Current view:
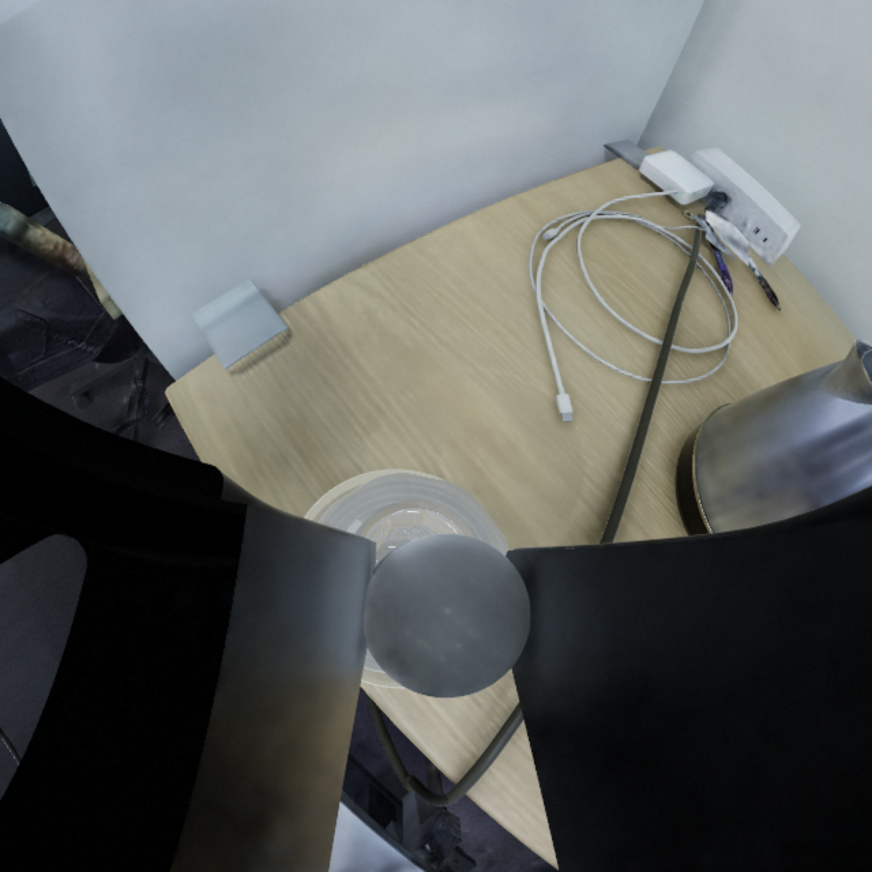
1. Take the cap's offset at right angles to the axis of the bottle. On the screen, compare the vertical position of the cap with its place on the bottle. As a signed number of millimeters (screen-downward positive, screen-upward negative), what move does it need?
-10.3 mm
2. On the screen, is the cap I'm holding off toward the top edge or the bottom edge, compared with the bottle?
bottom
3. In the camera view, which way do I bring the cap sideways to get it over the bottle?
To the left
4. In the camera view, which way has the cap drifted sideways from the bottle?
To the right
